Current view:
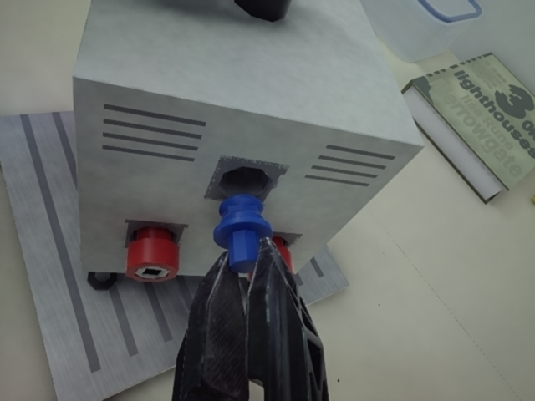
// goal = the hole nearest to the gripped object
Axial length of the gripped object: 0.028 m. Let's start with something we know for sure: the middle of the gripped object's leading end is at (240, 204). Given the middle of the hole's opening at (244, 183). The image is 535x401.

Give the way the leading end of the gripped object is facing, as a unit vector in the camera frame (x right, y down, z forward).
[-0.10, -0.82, 0.56]
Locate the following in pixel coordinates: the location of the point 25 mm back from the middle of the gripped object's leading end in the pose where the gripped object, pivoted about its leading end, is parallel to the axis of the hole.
(245, 260)
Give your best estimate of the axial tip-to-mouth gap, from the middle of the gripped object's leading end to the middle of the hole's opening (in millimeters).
3.9 mm
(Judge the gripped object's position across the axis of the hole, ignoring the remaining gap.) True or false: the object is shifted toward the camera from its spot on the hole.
False
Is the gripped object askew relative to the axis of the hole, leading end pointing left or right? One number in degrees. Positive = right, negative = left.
0.6
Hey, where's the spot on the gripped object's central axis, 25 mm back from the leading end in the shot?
(245, 259)
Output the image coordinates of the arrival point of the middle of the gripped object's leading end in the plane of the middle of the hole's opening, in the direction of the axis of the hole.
(240, 196)
